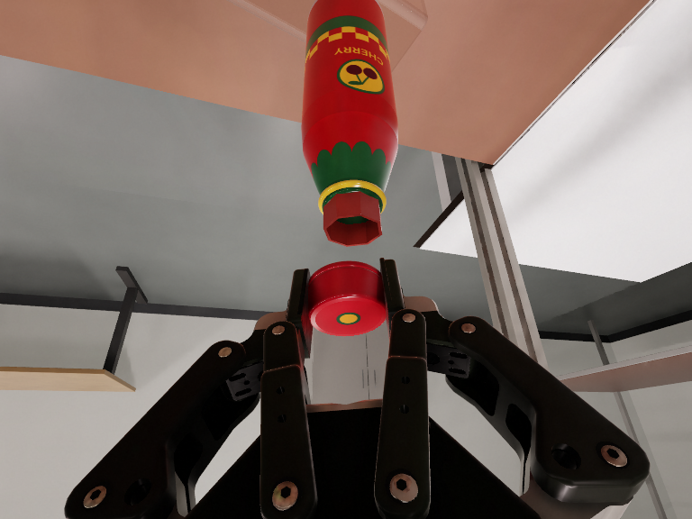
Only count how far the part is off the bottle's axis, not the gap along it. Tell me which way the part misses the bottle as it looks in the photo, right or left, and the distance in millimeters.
Left, 4 millimeters
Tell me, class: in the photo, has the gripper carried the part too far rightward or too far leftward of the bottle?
It has carried it too far leftward.
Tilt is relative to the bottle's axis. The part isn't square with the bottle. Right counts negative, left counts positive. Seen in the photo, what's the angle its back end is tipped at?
-3°
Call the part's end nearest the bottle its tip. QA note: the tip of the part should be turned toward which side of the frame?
Right
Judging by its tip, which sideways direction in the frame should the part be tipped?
Right
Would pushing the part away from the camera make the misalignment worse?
Yes
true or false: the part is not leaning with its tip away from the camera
false
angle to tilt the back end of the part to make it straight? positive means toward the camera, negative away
-11°
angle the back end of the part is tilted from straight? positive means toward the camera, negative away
+11°
